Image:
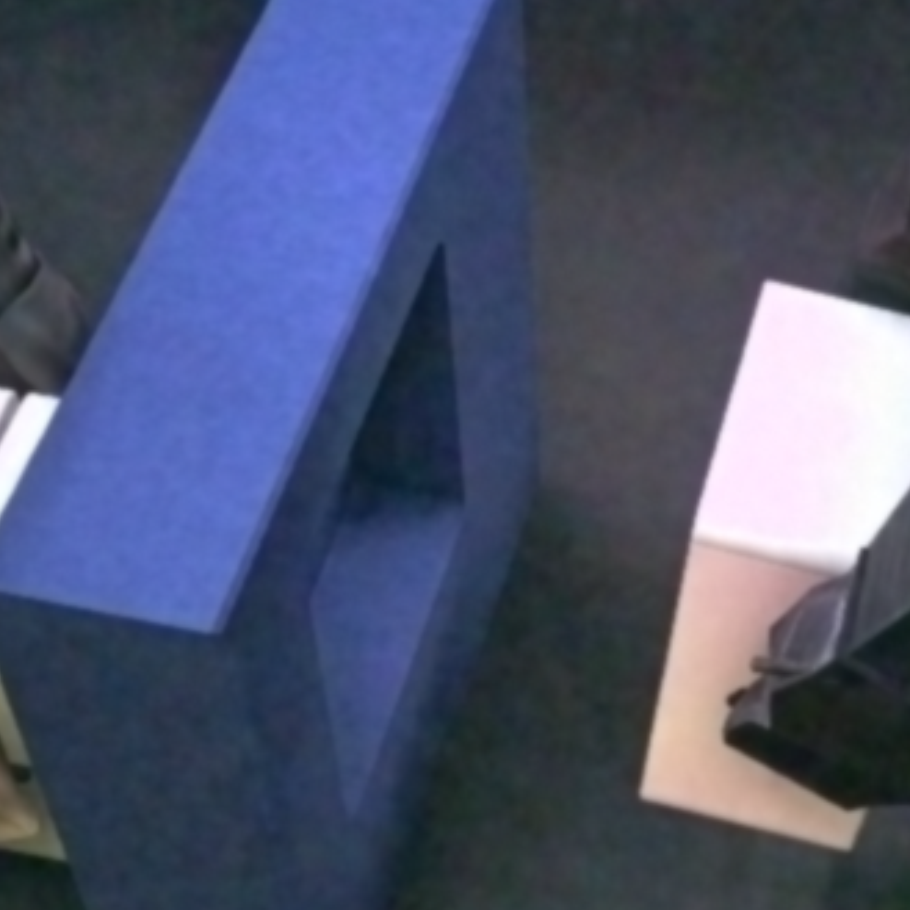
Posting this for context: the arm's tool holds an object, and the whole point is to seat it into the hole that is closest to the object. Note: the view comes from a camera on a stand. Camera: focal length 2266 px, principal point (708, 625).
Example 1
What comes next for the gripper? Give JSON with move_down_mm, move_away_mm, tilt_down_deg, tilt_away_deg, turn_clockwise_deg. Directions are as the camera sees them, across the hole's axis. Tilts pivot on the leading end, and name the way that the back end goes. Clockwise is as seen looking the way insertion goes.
{"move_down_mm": 5.2, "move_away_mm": 6.8, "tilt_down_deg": -3, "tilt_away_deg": -4, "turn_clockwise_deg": -8}
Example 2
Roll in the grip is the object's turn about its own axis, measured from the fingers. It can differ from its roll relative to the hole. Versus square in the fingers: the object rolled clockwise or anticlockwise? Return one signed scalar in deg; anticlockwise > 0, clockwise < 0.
-9
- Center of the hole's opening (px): (395, 535)
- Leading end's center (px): (701, 538)
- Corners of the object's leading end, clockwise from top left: (768, 264), (708, 549), (635, 810), (692, 523)
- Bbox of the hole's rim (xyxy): [302, 225, 466, 832]
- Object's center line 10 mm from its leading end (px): (805, 563)
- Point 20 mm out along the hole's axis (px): (593, 573)
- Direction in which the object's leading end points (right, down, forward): [-0.97, -0.24, 0.02]
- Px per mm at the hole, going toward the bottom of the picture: 10.2
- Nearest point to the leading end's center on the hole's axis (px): (698, 593)
